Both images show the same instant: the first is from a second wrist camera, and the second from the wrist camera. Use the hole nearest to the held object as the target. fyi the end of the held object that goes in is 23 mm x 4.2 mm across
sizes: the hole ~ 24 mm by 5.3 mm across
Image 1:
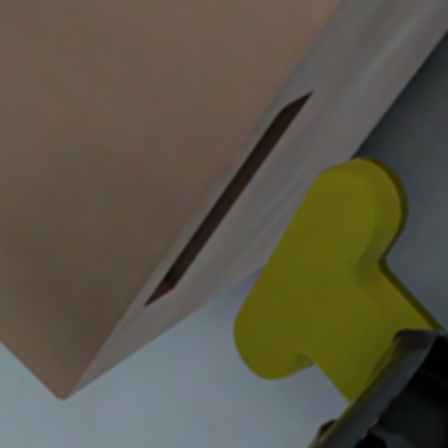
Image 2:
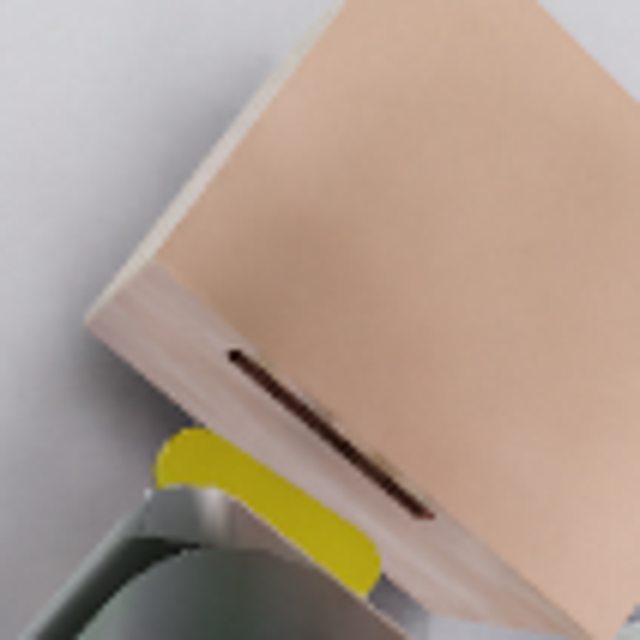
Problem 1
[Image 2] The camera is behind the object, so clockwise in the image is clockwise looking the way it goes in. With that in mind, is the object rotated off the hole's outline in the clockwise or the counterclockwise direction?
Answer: It's rotated off in the counterclockwise direction.

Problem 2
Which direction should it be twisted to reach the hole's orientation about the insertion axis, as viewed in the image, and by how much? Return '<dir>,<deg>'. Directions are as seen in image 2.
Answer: clockwise,7

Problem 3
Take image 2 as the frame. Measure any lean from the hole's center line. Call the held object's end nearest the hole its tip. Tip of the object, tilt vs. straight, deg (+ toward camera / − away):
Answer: -11°

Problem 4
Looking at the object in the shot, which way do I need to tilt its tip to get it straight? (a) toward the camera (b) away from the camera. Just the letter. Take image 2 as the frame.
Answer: a

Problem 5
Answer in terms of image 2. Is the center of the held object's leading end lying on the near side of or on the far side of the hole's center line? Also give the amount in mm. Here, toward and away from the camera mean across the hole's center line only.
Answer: 2.0 mm to the far side

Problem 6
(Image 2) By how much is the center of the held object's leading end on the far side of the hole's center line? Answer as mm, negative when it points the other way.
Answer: 2.0

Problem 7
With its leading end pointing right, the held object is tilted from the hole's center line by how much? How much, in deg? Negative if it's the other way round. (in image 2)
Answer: -4

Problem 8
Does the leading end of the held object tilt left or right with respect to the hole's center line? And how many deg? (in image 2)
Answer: 4° left
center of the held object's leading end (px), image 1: x=285, y=240
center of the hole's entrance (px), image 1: x=224, y=204
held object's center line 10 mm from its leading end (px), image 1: x=365, y=329
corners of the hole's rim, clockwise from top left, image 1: x=282, y=106, x=315, y=89, x=173, y=288, x=140, y=310
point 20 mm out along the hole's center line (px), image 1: x=406, y=374
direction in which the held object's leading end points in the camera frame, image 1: [-0.60, -0.71, 0.36]
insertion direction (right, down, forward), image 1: [-0.71, -0.68, 0.19]
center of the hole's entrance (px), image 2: x=331, y=436
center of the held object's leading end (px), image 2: x=290, y=486
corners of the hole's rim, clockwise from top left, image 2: x=222, y=354, x=238, y=347, x=439, y=518, x=416, y=518
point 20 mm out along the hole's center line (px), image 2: x=199, y=613
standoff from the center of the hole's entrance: 5.4 mm
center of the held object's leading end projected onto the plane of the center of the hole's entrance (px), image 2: x=325, y=439
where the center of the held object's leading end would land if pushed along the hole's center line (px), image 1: x=237, y=195

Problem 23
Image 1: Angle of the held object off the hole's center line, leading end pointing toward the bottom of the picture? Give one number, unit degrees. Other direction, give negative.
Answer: -5

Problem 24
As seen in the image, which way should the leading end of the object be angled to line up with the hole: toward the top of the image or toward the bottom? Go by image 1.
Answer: bottom
